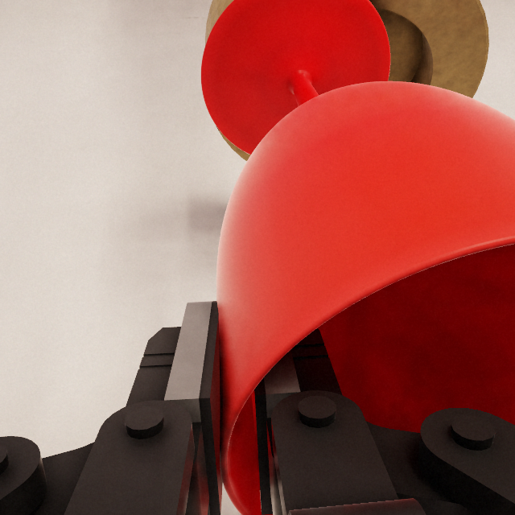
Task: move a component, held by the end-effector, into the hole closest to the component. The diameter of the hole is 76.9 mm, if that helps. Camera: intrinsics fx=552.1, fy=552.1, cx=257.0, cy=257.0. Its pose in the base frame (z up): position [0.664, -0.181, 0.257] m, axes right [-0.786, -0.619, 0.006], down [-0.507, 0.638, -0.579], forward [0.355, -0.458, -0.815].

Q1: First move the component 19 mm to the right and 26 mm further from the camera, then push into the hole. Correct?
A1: No. Swing the component's tail end 7 deg to the left and 15 deg further from the camera, pivoting on its leading end. Then make that move, and slide it straight in.

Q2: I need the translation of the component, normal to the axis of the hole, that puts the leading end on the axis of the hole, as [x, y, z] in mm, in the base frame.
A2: [-18.9, -17.4, -20.0]

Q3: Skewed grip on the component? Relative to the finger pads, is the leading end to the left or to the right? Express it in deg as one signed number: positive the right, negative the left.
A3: -4

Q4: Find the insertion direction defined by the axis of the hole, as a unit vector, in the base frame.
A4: [0.68, -0.74, 0.00]
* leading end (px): (296, 75)
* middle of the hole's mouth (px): (345, 88)
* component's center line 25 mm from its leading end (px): (308, 100)
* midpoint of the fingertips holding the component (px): (236, 357)
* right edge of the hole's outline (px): (433, 63)
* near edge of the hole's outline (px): (331, 11)
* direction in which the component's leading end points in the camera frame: [-0.12, -0.61, 0.78]
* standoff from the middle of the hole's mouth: 16 mm
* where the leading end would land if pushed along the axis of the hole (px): (291, 51)
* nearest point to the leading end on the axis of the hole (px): (352, 112)
